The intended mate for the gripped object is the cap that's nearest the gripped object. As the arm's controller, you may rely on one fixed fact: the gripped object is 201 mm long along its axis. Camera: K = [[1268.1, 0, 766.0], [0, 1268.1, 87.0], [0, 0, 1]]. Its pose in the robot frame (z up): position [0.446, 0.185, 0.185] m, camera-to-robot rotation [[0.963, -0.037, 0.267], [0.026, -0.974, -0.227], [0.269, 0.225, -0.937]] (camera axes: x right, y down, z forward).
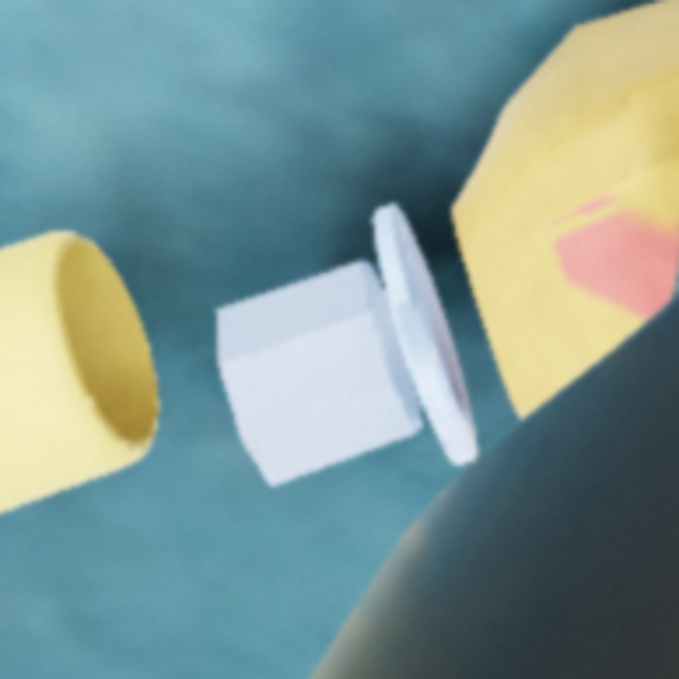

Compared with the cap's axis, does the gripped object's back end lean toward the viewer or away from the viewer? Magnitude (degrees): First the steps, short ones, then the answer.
If it were straight, the gripped object would be seen about 76° from end-on
It's seen about 77° from end-on
Its back end leans 77 - 76 = 1° away from the viewer, so its leading end points toward the viewer
Final answer: 1° away

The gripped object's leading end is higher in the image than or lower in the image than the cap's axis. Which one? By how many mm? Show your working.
Leading end at (251, 394), cap at (109, 341)
Gap along the axis ≈ 12.1 mm
Pushed straight in, it lands at (152, 430)
Its miss has a component of 98.7 px toward the bottom of the picture
Scale that way ≈ 8.28 px/mm
Offset = 98.7 / 8.28 = 11.9 mm
Final answer: 11.9 mm lower

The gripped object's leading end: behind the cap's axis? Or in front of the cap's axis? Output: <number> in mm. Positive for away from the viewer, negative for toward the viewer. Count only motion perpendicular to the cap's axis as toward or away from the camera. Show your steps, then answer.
Leading end at (251, 394), cap at (109, 341)
Gap along the axis ≈ 12.1 mm
Pushed straight in, it lands at (152, 430)
Its miss has a component of 12.7 px away from the viewer
Scale that way ≈ 2.85 px/mm
Offset = 12.7 / 2.85 = 4.5 mm
Final answer: 4.5

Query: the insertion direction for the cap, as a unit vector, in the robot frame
[-0.96, -0.29, 0.00]

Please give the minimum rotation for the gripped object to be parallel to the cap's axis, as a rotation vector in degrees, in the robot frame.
[0, 0, 1]

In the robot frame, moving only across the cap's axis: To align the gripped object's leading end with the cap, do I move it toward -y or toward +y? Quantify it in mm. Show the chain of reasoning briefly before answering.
Move toward the bottom of the picture ≈ -11.9 mm, along [0.27, -0.89, 0.35]
Move away from the viewer ≈ -4.5 mm, along [0.10, -0.34, -0.94]
y: -11.9 × -0.89 + -4.5 × -0.34 = 12.1 mm
Final answer: 12.1 mm +y
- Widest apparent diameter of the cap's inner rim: 212 px
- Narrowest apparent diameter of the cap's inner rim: 74 px
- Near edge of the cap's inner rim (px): (70, 350)
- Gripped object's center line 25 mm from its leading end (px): (449, 325)
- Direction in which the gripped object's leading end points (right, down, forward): [-0.93, 0.31, -0.21]
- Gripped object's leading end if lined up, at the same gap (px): (212, 305)
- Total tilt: 1°
